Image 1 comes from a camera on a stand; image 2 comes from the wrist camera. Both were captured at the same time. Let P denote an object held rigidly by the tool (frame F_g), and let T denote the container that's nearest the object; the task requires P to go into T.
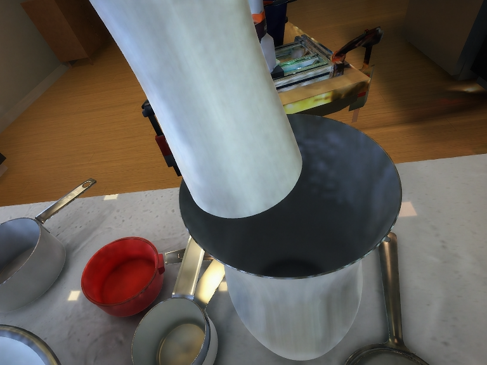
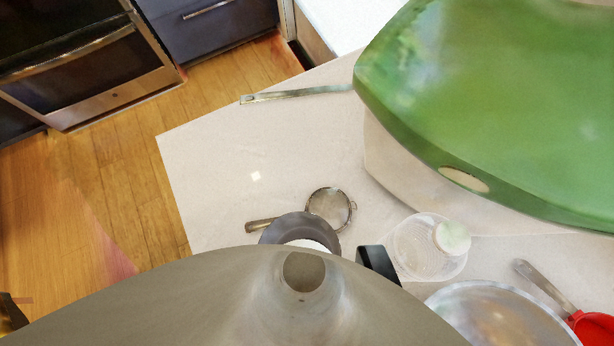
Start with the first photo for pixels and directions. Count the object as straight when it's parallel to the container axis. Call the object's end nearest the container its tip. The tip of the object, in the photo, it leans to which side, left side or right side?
right

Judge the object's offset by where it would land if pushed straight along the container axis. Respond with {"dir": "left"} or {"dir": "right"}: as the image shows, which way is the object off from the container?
{"dir": "left"}

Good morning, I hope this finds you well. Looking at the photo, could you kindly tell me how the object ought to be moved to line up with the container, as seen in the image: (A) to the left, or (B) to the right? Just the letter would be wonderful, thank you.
B
